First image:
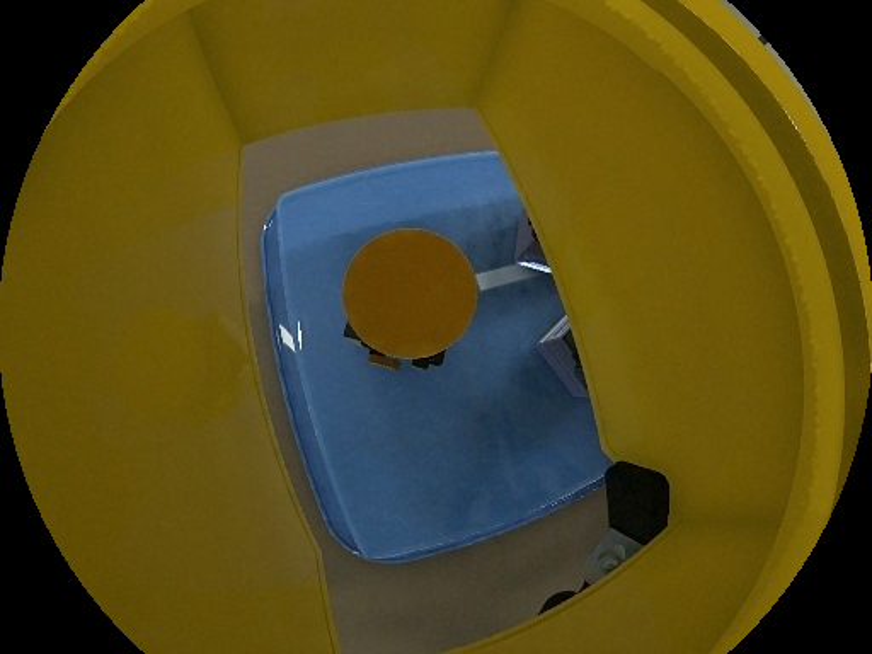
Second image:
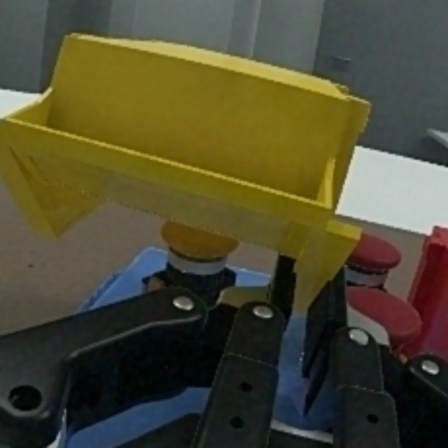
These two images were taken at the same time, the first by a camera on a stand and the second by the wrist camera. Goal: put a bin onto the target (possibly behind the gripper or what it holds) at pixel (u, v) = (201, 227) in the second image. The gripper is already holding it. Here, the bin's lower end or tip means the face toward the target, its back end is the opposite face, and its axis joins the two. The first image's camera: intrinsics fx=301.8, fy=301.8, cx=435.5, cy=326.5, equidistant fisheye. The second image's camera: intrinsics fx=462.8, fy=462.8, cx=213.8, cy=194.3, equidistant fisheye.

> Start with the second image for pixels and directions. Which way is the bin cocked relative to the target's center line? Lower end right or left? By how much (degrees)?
4.0 degrees left
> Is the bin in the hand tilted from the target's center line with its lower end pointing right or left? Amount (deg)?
4.0 degrees left
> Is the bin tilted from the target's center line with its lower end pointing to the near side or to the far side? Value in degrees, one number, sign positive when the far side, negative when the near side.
1.0
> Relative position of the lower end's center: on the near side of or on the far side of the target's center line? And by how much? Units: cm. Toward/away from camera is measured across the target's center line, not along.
0.61 cm to the far side
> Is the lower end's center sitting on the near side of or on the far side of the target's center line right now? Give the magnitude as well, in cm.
0.61 cm to the far side
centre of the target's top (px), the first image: (410, 286)
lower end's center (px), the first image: (400, 260)
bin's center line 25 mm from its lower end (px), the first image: (409, 210)
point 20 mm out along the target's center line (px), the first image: (411, 258)
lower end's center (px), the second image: (203, 213)
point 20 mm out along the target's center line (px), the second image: (206, 189)
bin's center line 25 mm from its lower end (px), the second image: (214, 166)
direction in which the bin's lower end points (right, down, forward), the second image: [-0.22, 0.92, 0.32]
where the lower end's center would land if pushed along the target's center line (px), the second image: (201, 223)
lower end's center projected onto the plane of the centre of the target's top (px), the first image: (400, 268)
